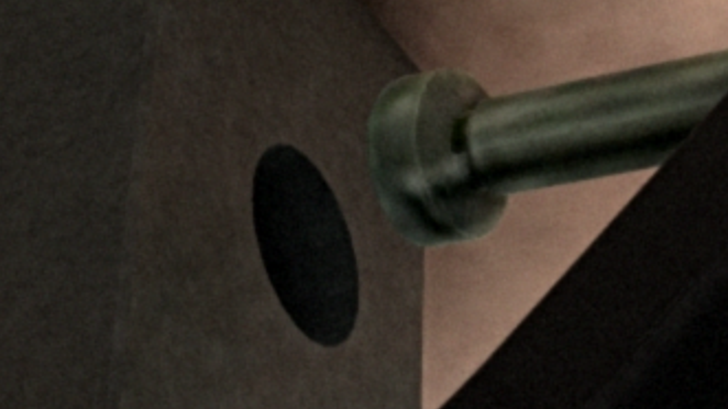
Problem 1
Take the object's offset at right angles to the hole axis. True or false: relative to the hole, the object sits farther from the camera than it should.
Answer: False

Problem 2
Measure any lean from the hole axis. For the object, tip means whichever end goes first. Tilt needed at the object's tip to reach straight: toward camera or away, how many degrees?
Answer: Toward, 11°

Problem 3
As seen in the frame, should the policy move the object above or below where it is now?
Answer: Below

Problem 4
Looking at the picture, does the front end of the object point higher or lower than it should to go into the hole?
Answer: higher
